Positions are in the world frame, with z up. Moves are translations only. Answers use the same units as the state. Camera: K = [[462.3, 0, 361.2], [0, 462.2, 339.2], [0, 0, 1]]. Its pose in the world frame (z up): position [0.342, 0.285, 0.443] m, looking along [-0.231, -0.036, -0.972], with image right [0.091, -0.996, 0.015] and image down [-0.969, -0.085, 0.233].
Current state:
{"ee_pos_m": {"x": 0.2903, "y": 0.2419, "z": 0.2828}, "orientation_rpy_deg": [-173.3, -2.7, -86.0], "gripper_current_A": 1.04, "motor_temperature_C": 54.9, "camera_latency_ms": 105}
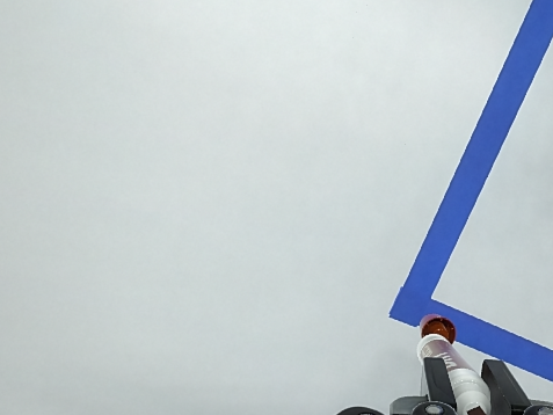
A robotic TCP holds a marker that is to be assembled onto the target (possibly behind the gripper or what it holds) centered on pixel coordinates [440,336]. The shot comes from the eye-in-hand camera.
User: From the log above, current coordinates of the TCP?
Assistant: {"x": 0.2903, "y": 0.2419, "z": 0.2828}
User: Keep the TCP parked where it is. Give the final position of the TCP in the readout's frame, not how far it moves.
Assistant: {"x": 0.2903, "y": 0.2419, "z": 0.2828}
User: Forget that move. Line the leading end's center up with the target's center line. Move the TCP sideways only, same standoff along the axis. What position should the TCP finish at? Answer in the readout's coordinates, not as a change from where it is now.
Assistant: {"x": 0.2976, "y": 0.2385, "z": 0.2828}
